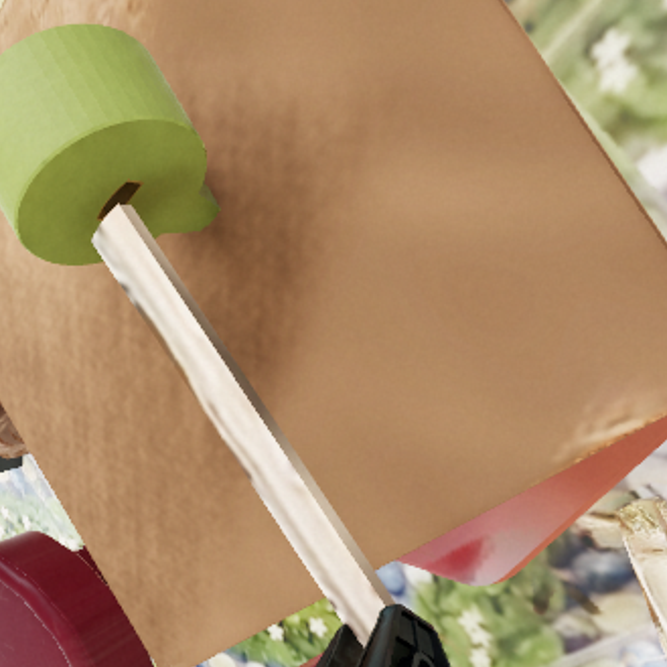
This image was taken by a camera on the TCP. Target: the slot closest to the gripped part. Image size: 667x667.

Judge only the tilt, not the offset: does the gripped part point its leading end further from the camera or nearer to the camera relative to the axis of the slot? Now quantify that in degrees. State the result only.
0°
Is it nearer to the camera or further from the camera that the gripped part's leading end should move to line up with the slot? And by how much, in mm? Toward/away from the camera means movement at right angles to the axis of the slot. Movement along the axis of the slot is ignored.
further, 3.6 mm
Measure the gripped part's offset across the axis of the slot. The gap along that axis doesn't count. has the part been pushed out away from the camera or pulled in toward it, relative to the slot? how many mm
pulled in toward the camera, 3.6 mm
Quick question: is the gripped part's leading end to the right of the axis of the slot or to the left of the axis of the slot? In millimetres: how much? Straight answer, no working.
left, 4.5 mm
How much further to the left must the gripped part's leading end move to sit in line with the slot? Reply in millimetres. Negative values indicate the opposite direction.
-4.5
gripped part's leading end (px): (109, 223)
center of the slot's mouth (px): (117, 201)
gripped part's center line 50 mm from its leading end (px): (223, 395)
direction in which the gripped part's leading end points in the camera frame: [-0.55, -0.83, 0.04]
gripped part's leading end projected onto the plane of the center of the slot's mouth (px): (96, 202)
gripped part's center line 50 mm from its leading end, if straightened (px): (212, 402)
